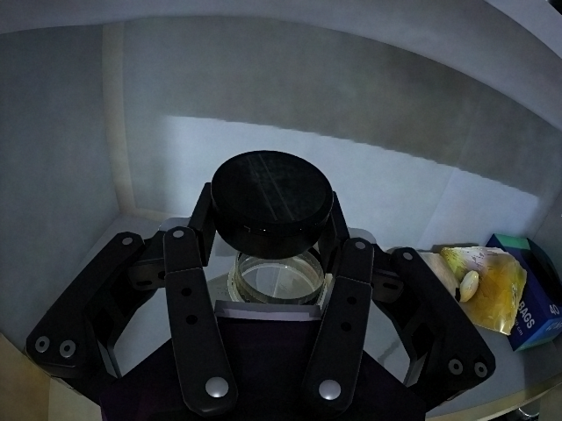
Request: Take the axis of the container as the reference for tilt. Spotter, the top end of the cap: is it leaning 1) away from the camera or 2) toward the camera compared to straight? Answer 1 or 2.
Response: 2
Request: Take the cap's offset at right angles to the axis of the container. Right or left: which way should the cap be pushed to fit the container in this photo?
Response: It should be pushed to the right.
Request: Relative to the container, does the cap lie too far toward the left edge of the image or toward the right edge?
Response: It lies too far toward the left edge.
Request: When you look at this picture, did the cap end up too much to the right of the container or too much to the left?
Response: left
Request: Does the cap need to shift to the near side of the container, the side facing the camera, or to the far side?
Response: near
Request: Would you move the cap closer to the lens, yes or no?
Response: Yes
